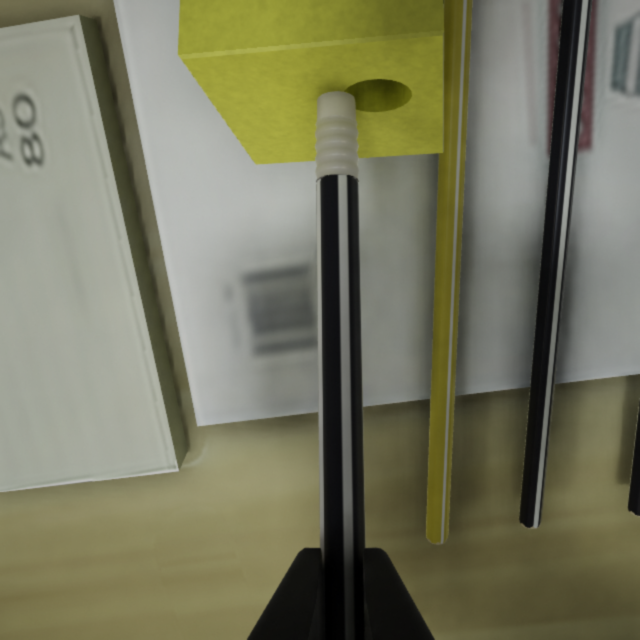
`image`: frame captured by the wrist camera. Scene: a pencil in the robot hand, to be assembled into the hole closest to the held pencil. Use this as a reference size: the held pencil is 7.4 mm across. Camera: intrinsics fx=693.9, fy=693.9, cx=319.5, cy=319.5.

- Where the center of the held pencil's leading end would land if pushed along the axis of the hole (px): (336, 95)
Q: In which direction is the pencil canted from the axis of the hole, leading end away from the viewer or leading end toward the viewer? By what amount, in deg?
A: Toward, 0.3°
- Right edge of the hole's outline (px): (412, 95)
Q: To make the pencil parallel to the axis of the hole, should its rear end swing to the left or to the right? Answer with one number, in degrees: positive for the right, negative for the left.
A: -0.9
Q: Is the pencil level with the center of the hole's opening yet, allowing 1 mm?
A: Yes
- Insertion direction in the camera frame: [0.00, -0.99, 0.16]
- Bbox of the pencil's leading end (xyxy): [316, 87, 355, 105]
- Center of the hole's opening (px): (376, 96)
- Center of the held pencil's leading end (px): (336, 97)
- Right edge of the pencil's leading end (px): (355, 96)
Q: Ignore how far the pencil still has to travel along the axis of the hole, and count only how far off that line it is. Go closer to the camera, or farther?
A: Farther.
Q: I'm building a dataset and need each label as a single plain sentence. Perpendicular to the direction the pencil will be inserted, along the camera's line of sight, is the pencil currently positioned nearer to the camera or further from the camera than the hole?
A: It is positioned nearer to the camera.
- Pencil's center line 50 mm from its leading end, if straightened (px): (335, 387)
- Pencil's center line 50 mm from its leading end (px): (340, 388)
